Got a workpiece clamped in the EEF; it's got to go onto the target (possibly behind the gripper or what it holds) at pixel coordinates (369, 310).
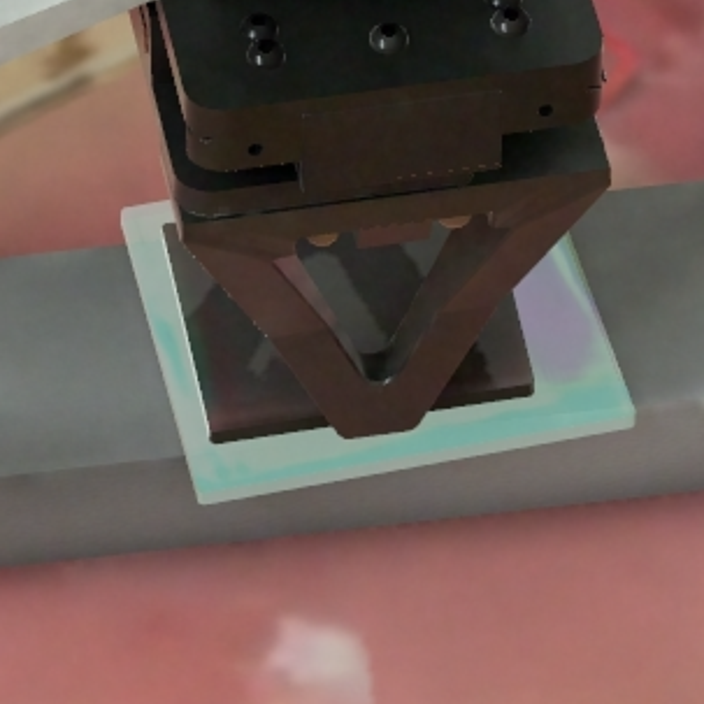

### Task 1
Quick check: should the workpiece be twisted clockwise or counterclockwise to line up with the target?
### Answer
counterclockwise

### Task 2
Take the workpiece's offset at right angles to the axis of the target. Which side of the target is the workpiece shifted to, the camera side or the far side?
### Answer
The camera side, 12.1 mm.

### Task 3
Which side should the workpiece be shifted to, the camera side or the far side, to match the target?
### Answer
The far side, 12.1 mm.

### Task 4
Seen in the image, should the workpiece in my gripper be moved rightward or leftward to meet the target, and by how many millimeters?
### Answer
Rightward, 3.3 mm
